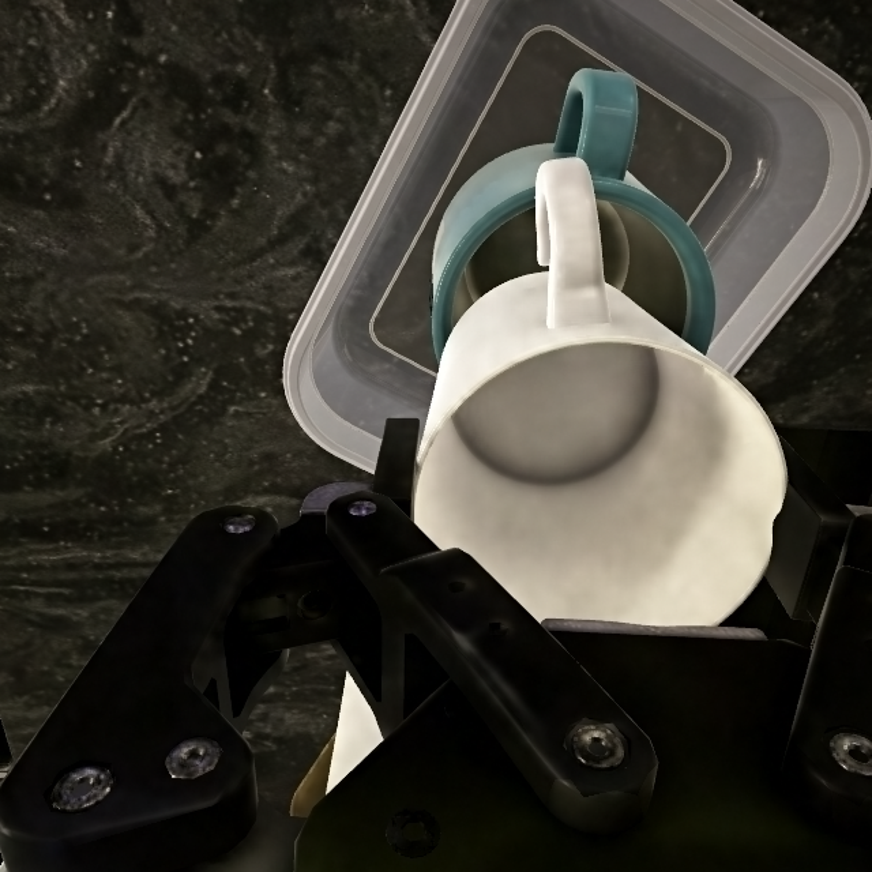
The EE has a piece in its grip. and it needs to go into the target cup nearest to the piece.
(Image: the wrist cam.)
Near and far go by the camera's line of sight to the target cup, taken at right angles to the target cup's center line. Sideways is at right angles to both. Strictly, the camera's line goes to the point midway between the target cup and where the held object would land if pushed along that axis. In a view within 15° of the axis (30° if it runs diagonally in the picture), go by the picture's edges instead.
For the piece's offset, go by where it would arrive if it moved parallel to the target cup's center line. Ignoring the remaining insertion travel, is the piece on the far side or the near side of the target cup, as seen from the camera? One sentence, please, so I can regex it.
It is on the far side.

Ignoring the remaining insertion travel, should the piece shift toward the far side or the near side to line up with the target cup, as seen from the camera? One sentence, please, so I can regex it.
It should shift toward the near side.

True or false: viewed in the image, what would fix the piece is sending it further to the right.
True

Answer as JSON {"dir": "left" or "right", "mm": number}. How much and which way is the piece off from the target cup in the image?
{"dir": "left", "mm": 11.6}

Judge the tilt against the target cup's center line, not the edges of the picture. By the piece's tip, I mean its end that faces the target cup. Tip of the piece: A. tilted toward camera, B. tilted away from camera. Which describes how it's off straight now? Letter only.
B

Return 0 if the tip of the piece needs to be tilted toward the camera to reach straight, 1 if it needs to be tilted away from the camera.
0
